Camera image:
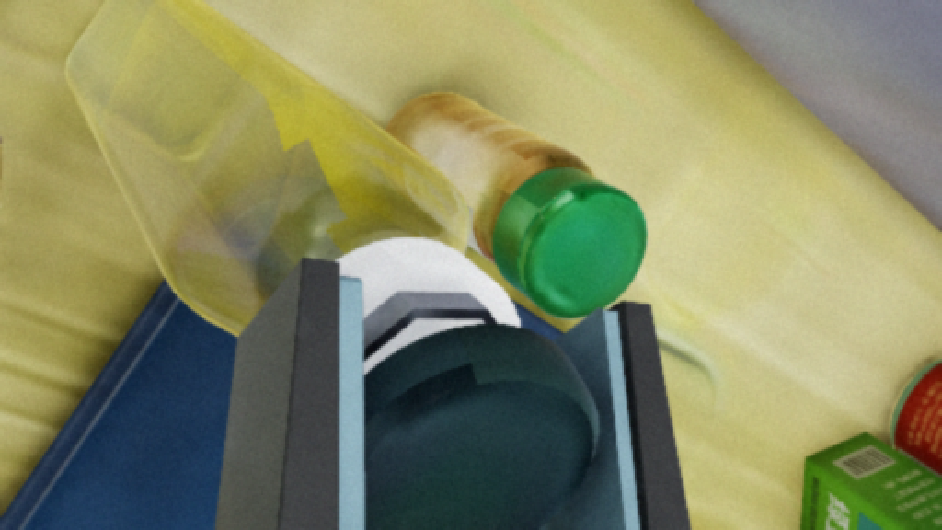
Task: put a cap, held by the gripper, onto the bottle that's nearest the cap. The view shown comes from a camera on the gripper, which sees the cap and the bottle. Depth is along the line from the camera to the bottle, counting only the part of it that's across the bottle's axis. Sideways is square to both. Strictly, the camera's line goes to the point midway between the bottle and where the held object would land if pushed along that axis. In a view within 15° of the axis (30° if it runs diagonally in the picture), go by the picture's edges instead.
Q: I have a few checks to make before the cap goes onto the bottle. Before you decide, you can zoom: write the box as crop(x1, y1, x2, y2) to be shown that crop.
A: crop(230, 180, 580, 530)
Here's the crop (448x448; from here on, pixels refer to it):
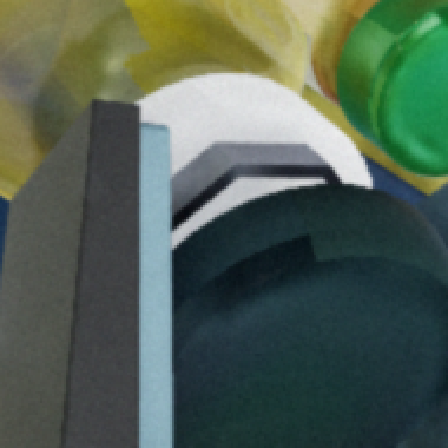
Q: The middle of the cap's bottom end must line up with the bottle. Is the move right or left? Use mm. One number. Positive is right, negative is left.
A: 0
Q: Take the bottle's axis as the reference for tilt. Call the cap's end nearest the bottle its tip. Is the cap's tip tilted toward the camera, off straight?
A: Yes.
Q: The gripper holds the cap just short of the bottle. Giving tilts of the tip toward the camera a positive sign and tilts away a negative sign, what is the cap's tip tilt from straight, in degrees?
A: +3°
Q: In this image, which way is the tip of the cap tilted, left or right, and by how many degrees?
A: Right, 12 degrees
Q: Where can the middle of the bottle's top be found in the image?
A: (259, 280)
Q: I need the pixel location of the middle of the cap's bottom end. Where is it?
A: (288, 316)
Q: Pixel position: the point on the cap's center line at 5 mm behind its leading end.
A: (303, 351)
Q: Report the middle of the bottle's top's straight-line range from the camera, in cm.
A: 13.2 cm
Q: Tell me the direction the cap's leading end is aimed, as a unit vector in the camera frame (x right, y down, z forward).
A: [-0.29, -0.52, 0.80]
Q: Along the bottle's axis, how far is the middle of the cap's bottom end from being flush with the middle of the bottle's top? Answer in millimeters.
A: 7 mm
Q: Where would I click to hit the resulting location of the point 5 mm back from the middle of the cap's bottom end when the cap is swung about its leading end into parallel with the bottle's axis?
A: (311, 342)
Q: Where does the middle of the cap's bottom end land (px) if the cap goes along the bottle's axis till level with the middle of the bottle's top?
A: (259, 282)
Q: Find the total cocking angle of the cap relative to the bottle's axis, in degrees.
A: 12°
